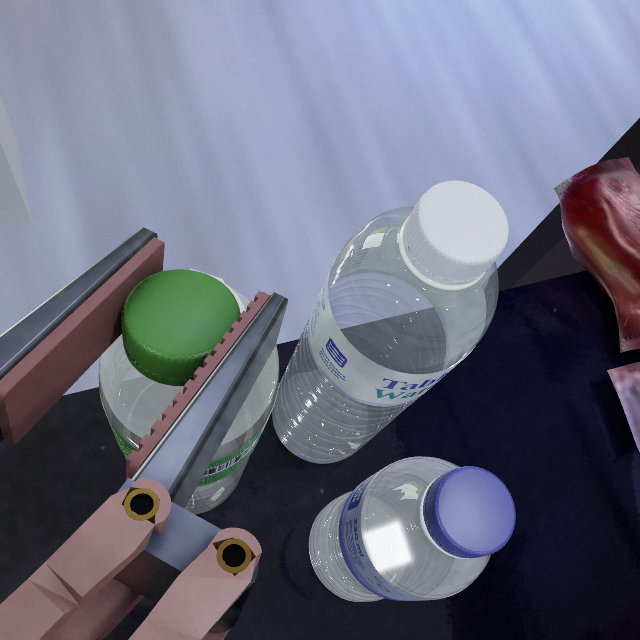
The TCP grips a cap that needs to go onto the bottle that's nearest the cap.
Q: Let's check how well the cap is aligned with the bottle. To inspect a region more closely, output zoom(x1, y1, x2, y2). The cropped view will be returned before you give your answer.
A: zoom(50, 230, 300, 480)
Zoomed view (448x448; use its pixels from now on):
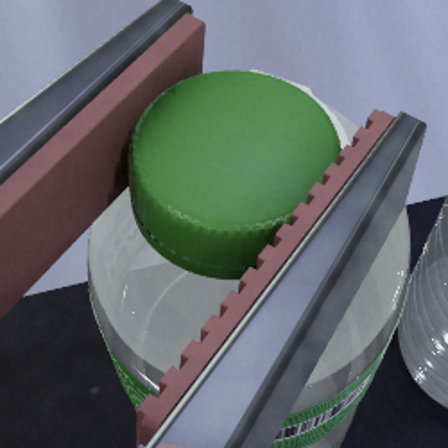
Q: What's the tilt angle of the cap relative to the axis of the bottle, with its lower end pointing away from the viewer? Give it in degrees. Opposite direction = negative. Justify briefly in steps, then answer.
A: If it were straight, the cap would be seen about 21° from end-on
It's seen about 35° from end-on
Its back end leans 35 - 21 = 14° away from the viewer, so its lower end points toward the viewer
Answer: -14
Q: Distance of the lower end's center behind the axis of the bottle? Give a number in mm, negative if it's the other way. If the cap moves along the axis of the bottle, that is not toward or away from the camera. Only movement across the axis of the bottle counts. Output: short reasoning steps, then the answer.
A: Lower end at (235, 193), bottle at (257, 137)
Gap along the axis ≈ 8.7 mm
Pushed straight on, it lands at (235, 214)
Its miss has a component of 77.1 px toward the viewer
Scale that way ≈ 6.04 px/mm
Offset = 77.1 / 6.04 = 12.8 mm
Answer: -12.8
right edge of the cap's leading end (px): (337, 196)
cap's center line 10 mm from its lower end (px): (237, 151)
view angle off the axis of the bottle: 24°
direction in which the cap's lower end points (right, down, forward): [-0.19, 0.60, 0.78]
